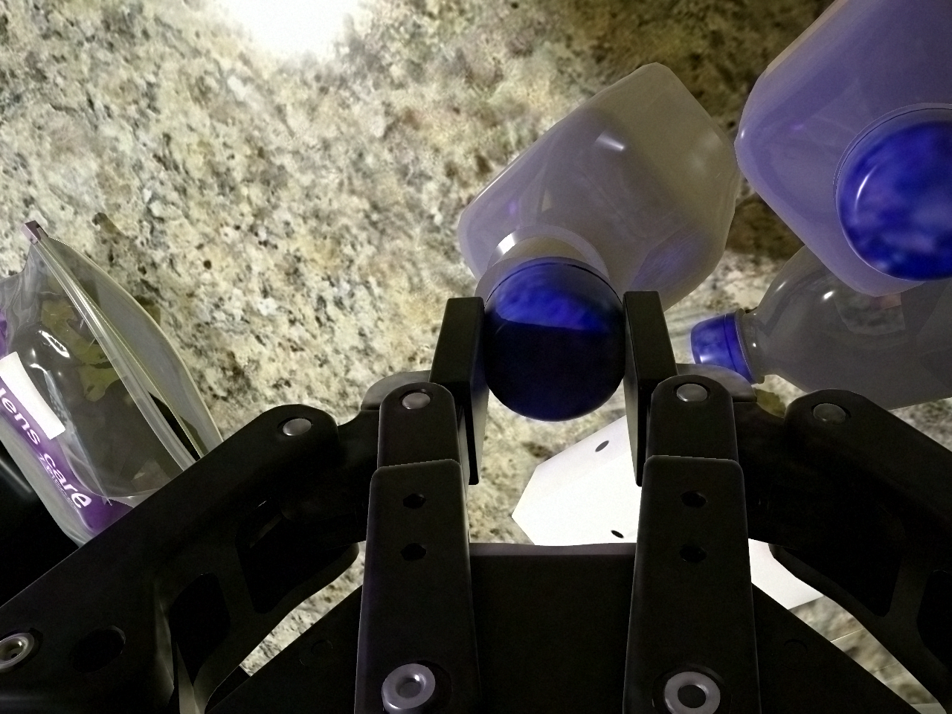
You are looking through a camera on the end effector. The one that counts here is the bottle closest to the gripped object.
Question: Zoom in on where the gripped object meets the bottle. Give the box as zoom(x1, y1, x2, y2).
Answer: zoom(410, 60, 750, 400)
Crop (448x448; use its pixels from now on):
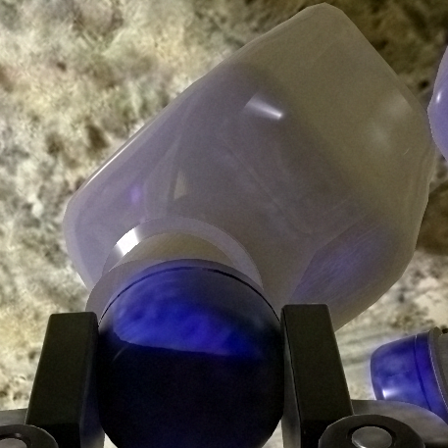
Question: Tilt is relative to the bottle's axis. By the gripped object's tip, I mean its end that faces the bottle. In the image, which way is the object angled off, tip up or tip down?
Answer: Tip up
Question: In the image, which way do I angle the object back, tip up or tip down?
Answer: Tip down
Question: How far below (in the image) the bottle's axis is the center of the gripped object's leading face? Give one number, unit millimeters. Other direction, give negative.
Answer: -1.8
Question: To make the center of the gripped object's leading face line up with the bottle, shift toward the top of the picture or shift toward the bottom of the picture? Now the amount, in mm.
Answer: Down, 1.8 mm
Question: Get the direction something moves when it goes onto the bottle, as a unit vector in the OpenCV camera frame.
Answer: [0.33, -0.41, 0.85]
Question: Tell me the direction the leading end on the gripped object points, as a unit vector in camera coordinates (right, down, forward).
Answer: [0.09, -0.51, 0.86]
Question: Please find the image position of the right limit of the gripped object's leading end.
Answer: (283, 345)
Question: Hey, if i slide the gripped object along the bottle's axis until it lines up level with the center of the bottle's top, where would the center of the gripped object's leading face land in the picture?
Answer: (200, 326)
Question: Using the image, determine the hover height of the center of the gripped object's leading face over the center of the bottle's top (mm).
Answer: 7.7 mm
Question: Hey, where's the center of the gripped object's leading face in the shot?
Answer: (189, 343)
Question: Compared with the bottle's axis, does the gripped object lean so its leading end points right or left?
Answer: Left
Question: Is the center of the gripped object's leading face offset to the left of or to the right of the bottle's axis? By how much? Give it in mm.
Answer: Right, 8.2 mm
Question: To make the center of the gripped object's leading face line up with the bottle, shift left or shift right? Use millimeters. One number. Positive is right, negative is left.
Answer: -8.2
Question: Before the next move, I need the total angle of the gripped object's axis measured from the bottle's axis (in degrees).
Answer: 15°
